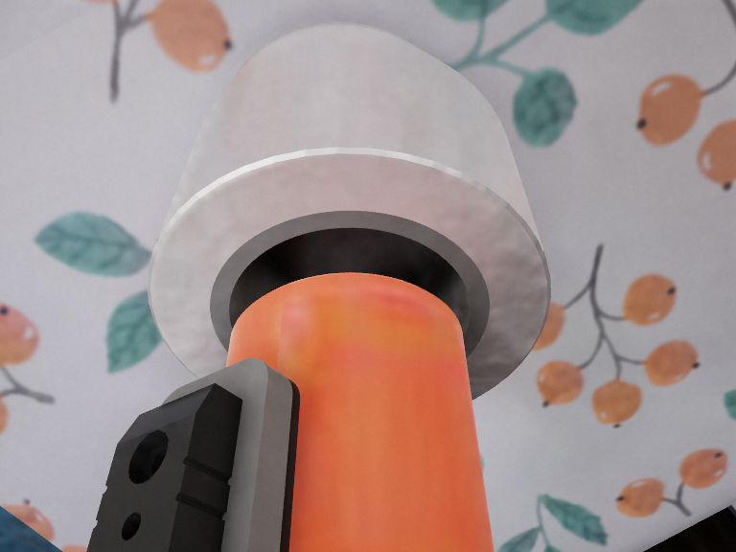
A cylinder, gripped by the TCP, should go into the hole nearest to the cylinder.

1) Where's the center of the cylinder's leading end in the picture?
(346, 344)

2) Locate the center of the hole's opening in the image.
(350, 320)

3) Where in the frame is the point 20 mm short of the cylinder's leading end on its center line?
(346, 440)

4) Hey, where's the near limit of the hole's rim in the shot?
(353, 226)

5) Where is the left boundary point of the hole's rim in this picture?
(228, 317)

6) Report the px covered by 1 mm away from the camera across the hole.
3.4

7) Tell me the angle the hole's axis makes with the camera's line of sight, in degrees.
48

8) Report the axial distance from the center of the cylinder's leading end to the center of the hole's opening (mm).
6

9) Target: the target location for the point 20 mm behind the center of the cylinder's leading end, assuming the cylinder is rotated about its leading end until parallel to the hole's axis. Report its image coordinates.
(343, 435)

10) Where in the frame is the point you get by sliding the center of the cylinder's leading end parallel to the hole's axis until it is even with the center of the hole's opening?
(347, 321)

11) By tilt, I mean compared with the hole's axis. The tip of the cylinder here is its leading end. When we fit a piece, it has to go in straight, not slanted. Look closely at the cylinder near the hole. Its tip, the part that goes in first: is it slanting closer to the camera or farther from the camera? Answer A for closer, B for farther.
A

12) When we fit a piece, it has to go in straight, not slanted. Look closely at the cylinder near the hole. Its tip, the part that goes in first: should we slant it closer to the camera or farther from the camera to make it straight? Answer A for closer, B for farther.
B

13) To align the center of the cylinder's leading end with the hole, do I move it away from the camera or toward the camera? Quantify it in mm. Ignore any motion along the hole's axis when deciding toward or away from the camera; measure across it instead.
0 mm

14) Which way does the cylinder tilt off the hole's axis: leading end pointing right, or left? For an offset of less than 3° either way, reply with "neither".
neither

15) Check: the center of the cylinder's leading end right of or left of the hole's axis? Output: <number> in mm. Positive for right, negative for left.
-1

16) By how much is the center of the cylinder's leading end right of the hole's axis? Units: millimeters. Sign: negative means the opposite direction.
-1
